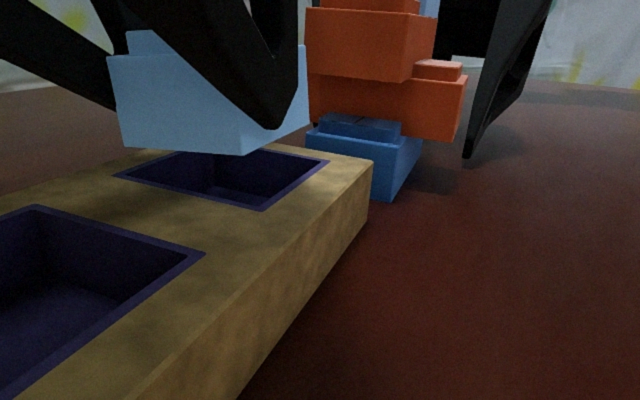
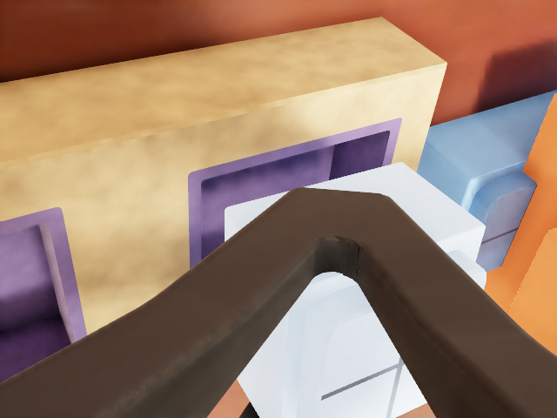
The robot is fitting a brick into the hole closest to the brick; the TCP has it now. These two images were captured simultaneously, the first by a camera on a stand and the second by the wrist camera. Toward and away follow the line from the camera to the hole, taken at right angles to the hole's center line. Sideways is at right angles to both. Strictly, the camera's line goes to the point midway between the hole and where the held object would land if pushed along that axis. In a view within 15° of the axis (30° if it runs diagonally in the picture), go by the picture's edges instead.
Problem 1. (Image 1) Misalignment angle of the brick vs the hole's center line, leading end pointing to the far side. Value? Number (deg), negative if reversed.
-2.9

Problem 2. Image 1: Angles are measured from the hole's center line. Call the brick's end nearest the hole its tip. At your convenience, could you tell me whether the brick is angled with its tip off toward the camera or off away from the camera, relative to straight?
Toward

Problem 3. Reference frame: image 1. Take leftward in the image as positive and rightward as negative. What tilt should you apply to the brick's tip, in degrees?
5.9°

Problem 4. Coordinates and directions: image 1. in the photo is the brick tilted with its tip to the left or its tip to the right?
right

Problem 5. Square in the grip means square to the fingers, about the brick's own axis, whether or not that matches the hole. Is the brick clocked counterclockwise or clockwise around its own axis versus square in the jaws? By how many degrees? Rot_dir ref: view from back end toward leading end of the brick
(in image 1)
clockwise, 1.6 degrees

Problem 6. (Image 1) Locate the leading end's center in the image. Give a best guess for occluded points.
[223, 134]

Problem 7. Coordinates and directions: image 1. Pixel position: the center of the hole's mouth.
[231, 167]

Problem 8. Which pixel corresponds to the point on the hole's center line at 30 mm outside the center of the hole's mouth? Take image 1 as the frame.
[229, 40]

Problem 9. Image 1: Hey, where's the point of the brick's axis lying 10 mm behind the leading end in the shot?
[217, 91]

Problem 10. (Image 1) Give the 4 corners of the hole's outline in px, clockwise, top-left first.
[123, 174], [213, 140], [322, 161], [258, 206]

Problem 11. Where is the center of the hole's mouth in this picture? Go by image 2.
[292, 233]

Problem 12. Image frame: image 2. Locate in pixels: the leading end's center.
[311, 263]

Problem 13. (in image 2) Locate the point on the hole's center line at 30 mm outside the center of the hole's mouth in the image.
[394, 363]

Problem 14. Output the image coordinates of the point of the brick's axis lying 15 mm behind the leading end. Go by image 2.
[363, 322]

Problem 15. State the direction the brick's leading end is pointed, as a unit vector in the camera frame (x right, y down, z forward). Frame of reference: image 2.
[-0.47, -0.52, 0.71]

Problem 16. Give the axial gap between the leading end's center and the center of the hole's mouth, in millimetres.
8.6 mm

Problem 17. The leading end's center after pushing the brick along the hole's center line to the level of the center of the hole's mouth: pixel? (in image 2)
[286, 230]

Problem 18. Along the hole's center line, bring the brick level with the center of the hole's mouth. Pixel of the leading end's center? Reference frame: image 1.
[224, 168]

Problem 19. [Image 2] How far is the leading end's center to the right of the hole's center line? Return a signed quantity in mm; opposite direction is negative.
-0.5
